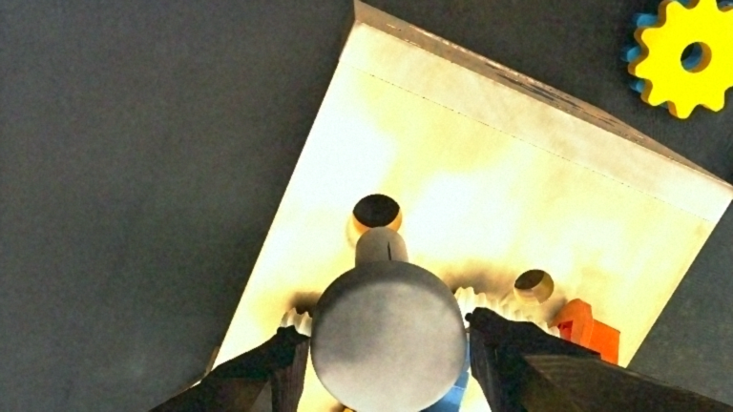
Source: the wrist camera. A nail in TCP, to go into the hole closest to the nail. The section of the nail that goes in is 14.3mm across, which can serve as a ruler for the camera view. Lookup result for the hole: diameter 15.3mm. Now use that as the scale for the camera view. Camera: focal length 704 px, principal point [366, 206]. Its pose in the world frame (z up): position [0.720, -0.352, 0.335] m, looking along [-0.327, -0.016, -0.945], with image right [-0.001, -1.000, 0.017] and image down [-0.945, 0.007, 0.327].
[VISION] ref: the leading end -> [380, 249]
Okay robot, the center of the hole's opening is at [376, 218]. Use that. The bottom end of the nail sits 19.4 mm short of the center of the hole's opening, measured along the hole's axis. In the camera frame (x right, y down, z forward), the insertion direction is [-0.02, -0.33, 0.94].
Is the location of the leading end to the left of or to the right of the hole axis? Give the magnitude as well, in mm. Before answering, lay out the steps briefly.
Leading end at [380, 249], hole at [376, 218]
Gap along the axis ≈ 19.4 mm
Pushed straight in, it lands at [378, 225]
Its miss has a component of 0.9 px to the right
Scale that way ≈ 3.3 px/mm
Offset = 0.9 / 3.3 = 0.3 mm
=> Right, 0.3 mm
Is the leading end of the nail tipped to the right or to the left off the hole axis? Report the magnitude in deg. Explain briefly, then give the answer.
Leading end at [380, 249]
50 mm back along its center line: [388, 340]
If it were straight, that would be at [389, 341]
The difference has a component of 1.4 px to the left
At about 4.76 px/mm, that's 1.4 / 4.76 = 0.3 mm
Its back end leans asin(0.3 / 50) = 0° that way
=> 0°
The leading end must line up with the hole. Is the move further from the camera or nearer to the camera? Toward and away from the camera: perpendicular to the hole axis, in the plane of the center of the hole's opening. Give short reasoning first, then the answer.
Leading end at [380, 249], hole at [376, 218]
Gap along the axis ≈ 19.4 mm
Pushed straight in, it lands at [378, 225]
Its miss has a component of 7.2 px further from the camera
Scale that way ≈ 3.09 px/mm
Offset = 7.2 / 3.09 = 2.3 mm
=> Nearer
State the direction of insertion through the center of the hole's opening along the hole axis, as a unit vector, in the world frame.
[0.00, 0.00, -1.00]
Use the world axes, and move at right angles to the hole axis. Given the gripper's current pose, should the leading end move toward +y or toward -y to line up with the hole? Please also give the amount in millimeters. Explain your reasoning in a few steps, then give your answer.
Move to the right ≈ -0.3 mm, along [0.09, -1.00, 0.00]
Move further from the camera ≈ -2.3 mm, along [-1.00, -0.09, 0.00]
y: -0.3 × -1.0 + -2.3 × -0.09 = 0.5 mm
=> +y, 0.5 mm
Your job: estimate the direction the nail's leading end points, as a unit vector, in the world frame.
[-0.01, -0.01, -1.00]
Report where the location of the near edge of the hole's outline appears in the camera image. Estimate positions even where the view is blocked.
[374, 193]
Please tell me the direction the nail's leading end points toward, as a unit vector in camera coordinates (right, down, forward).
[-0.01, -0.32, 0.95]
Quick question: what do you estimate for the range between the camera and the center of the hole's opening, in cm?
21.3 cm
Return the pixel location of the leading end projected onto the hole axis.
[379, 242]
